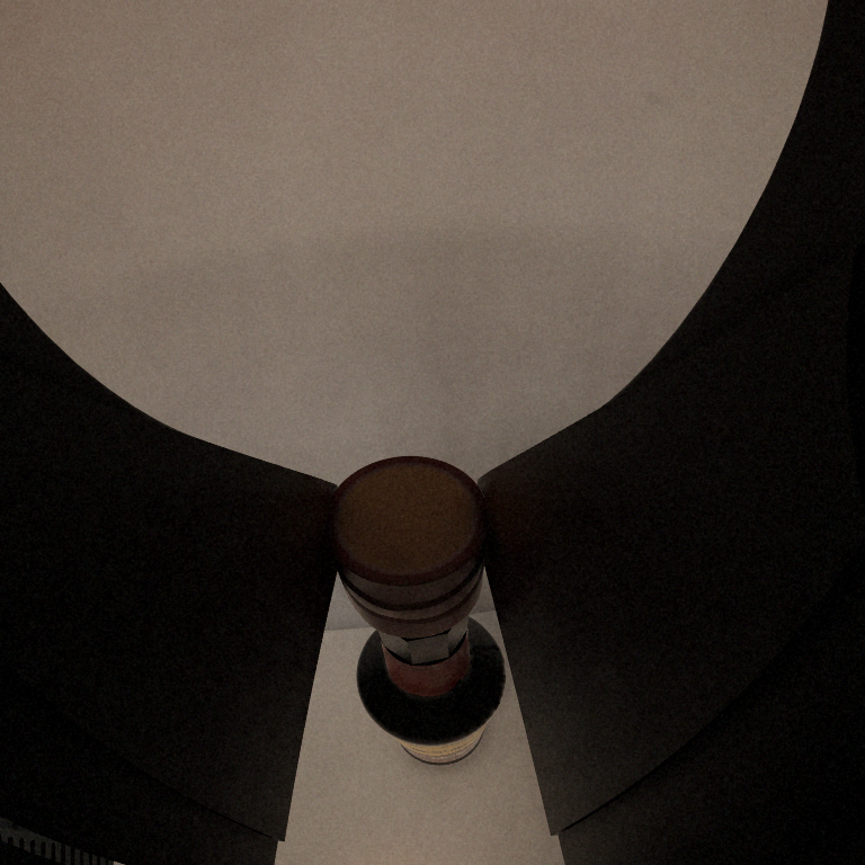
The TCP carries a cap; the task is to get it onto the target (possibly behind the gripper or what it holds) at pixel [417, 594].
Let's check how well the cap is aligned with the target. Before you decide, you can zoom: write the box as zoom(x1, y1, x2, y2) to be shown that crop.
zoom(280, 450, 510, 680)
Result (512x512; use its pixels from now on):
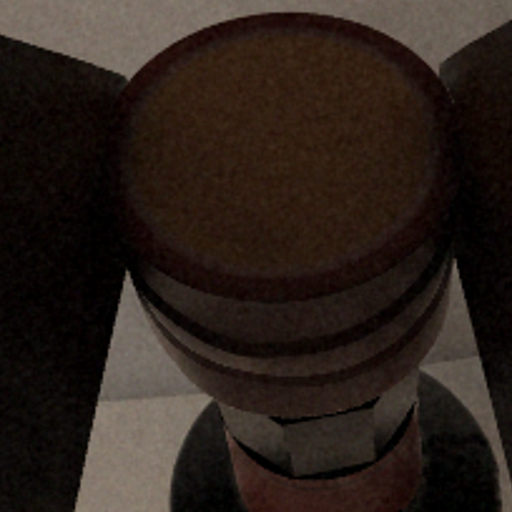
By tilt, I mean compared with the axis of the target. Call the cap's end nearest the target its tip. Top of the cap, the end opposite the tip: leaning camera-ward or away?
Away
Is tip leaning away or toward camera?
toward
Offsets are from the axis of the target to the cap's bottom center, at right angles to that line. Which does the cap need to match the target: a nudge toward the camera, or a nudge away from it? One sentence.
It needs a nudge away from the camera.
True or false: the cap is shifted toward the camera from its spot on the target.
True
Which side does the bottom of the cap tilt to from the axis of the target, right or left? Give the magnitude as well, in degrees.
Left, 1°
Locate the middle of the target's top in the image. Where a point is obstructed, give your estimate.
[306, 320]
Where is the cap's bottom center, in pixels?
[297, 284]
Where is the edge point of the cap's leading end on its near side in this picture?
[320, 422]
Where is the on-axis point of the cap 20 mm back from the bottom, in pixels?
[281, 169]
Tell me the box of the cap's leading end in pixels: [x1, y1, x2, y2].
[147, 165, 448, 422]
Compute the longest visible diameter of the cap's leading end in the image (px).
302 px
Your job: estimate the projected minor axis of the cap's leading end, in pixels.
257 px
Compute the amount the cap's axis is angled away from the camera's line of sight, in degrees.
31°
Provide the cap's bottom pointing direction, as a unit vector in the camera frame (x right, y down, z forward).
[0.04, 0.76, 0.65]
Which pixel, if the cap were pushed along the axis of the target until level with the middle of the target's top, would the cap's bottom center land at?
[306, 340]
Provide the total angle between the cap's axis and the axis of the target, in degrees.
3°
